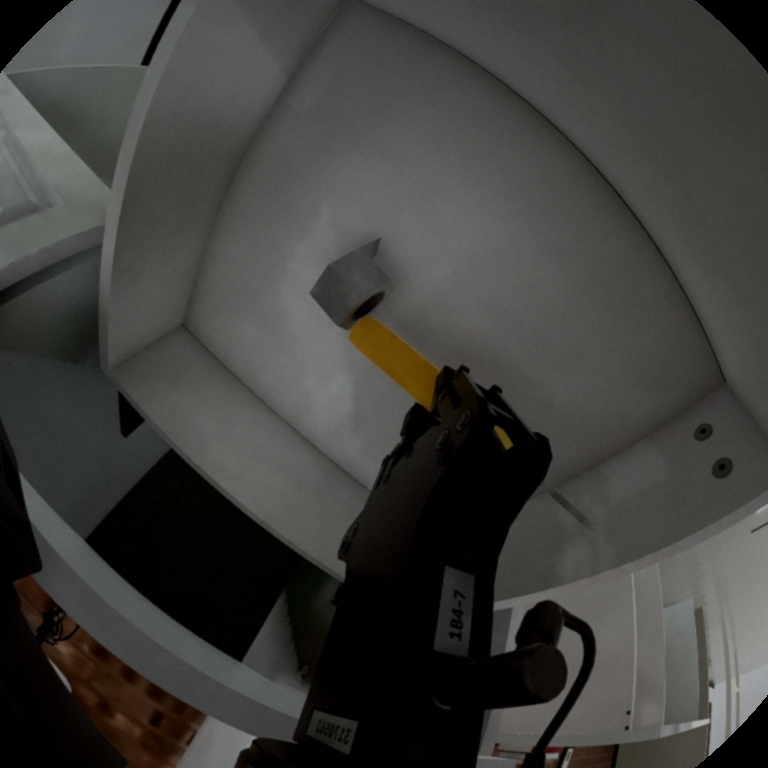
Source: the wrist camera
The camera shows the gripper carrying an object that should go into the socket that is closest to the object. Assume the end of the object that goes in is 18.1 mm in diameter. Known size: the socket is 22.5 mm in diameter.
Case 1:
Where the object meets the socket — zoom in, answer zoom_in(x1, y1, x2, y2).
zoom_in(270, 250, 450, 430)
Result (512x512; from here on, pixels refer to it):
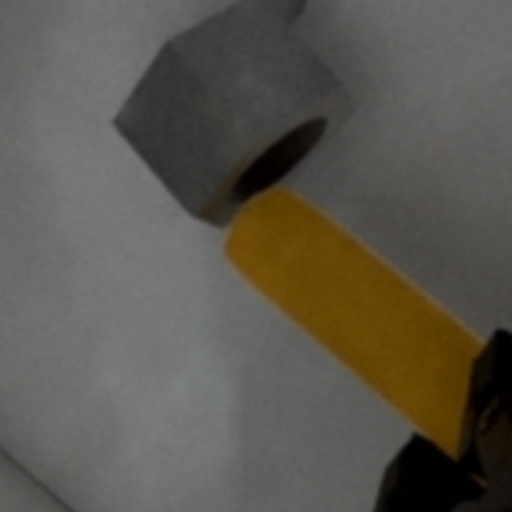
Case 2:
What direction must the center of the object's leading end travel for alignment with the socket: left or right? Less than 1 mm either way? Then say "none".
Right
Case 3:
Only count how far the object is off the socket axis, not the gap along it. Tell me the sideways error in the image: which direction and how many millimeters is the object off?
Left, 10.6 mm
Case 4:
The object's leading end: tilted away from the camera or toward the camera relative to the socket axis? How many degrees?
3° away
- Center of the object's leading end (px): (245, 215)
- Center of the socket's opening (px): (278, 161)
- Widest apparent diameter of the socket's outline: 127 px
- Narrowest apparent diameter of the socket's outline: 32 px
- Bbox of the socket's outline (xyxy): [228, 117, 327, 204]
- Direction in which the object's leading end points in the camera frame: [-0.76, -0.64, 0.11]
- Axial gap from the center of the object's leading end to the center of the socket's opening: 3.4 mm
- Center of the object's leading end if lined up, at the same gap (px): (291, 175)
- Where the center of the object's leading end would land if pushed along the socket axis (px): (233, 200)
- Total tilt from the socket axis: 10°
